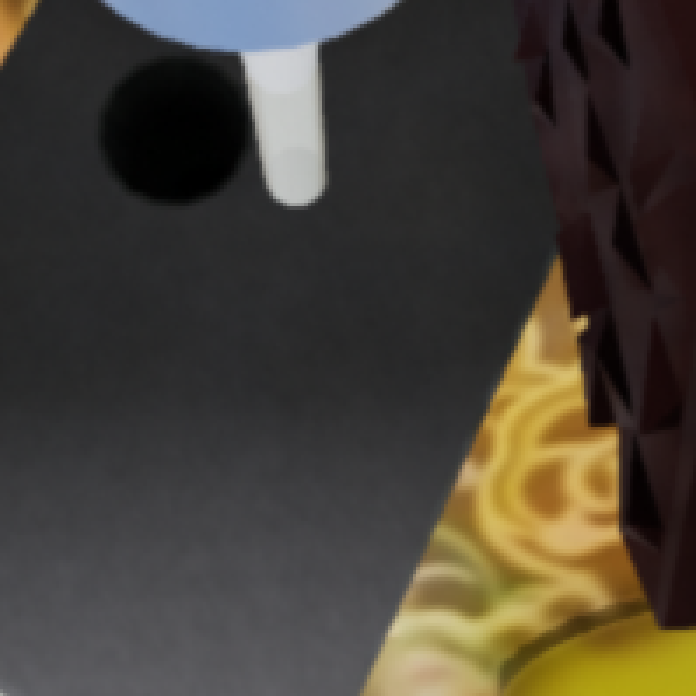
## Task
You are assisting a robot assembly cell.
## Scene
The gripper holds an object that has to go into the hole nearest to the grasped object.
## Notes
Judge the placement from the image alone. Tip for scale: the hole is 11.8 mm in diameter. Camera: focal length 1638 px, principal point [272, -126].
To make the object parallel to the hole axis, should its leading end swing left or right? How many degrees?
0°
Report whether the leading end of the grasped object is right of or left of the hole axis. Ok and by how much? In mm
right, 10 mm
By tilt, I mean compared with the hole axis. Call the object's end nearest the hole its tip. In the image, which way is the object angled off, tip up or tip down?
Tip down
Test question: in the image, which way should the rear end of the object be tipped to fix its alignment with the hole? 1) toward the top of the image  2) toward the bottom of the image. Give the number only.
2
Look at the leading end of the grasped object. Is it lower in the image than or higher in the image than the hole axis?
lower
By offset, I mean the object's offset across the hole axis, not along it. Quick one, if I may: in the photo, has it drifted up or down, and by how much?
Down, 5 mm
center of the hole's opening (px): [174, 129]
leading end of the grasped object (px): [296, 176]
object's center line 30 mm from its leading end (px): [279, 45]
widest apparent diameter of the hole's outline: 146 px
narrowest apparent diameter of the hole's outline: 138 px
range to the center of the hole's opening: 13.5 cm
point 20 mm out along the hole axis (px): [147, 54]
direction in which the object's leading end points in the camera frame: [0.05, 0.43, 0.90]
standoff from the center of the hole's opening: 4 mm
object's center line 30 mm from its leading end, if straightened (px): [281, 60]
